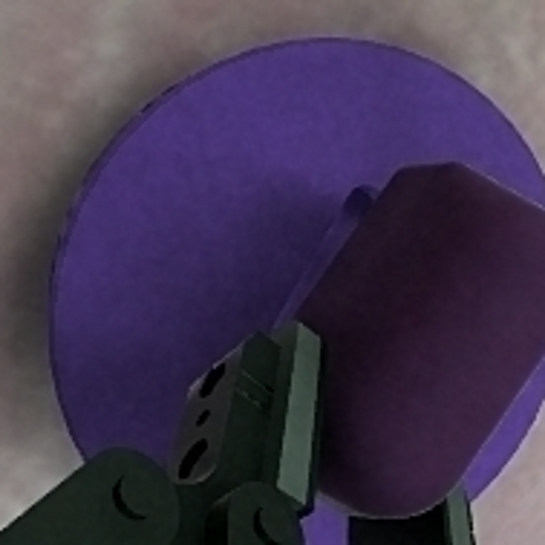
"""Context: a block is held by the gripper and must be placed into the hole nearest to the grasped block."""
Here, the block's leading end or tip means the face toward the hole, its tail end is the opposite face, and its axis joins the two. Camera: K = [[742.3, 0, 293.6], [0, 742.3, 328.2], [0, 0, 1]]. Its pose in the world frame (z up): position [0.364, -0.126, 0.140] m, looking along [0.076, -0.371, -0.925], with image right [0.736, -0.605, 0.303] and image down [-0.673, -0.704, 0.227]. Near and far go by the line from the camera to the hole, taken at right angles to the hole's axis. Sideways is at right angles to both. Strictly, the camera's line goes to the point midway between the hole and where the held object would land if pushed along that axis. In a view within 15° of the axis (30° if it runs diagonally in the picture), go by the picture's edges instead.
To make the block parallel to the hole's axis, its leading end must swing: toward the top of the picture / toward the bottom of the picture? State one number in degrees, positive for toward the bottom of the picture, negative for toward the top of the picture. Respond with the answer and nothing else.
-5
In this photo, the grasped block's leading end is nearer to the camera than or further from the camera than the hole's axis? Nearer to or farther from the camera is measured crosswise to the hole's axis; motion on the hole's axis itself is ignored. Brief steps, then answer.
Leading end at (362, 326), hole at (336, 329)
Gap along the axis ≈ 25.3 mm
Pushed straight in, it lands at (320, 301)
Its miss has a component of 28.6 px nearer to the camera
Scale that way ≈ 3.91 px/mm
Offset = 28.6 / 3.91 = 7.3 mm
=> nearer
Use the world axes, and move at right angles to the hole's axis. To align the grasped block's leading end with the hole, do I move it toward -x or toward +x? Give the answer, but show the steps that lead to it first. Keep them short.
Move toward the bottom of the picture ≈ 3.5 mm, along [-0.95, -0.30, 0.00]
Move further from the camera ≈ 7.3 mm, along [0.30, -0.95, 0.00]
x: 3.5 × -0.95 + 7.3 × 0.3 = -1.1 mm
=> -x
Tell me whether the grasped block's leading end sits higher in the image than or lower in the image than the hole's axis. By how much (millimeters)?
higher, 3.5 mm
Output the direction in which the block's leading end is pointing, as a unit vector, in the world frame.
[-0.08, -0.01, -1.00]
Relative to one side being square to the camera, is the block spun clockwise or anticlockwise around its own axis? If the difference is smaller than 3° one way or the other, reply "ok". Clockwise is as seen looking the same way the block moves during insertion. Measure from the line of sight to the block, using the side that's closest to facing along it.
clockwise
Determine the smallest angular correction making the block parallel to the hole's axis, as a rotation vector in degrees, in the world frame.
[1, -5, 0]
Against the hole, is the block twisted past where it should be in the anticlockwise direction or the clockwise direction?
clockwise
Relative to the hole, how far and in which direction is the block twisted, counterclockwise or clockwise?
It's twisted 8° clockwise.
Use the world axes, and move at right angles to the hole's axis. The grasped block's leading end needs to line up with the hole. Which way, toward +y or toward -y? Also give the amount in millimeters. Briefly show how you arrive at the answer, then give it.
Move toward the bottom of the picture ≈ 3.5 mm, along [-0.95, -0.30, 0.00]
Move further from the camera ≈ 7.3 mm, along [0.30, -0.95, 0.00]
y: 3.5 × -0.3 + 7.3 × -0.95 = -8.0 mm
=> -y, 8.0 mm
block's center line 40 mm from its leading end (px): (479, 368)
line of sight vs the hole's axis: 25°
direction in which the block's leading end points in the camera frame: [-0.36, -0.16, 0.92]
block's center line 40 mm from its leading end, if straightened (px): (466, 385)
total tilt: 5°
